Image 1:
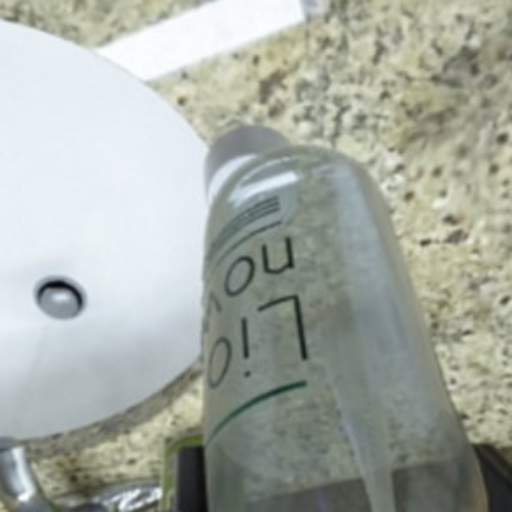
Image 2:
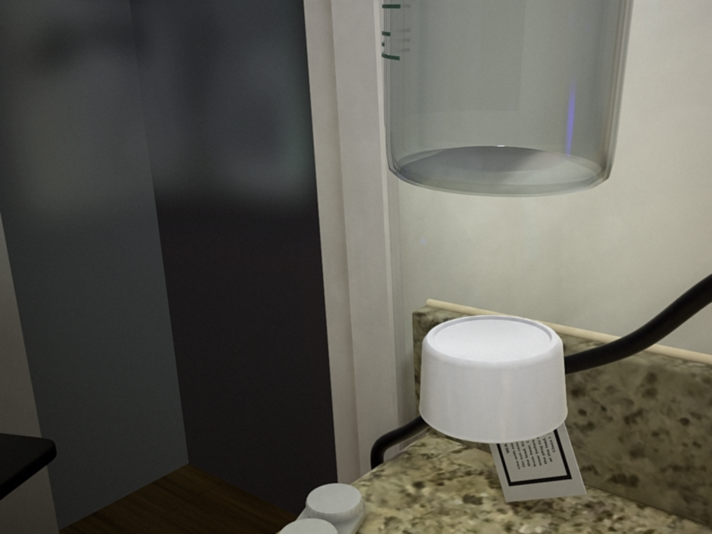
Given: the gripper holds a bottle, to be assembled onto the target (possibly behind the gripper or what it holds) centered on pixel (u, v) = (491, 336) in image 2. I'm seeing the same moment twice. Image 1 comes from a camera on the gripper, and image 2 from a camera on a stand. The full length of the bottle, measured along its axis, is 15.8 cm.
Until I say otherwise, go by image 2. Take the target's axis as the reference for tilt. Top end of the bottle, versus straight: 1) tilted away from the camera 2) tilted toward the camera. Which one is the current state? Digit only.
2

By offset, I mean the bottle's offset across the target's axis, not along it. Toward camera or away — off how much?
16 mm away from the camera.

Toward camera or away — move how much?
16 mm toward the camera.

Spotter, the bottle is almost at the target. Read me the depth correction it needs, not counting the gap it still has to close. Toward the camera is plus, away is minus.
+16 mm

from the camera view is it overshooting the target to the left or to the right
to the right

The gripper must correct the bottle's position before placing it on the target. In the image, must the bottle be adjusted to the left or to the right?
To the left

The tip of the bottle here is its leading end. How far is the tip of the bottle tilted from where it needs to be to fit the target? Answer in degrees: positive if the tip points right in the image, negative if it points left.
-4°

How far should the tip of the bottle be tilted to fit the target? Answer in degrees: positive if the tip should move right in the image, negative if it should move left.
+4°
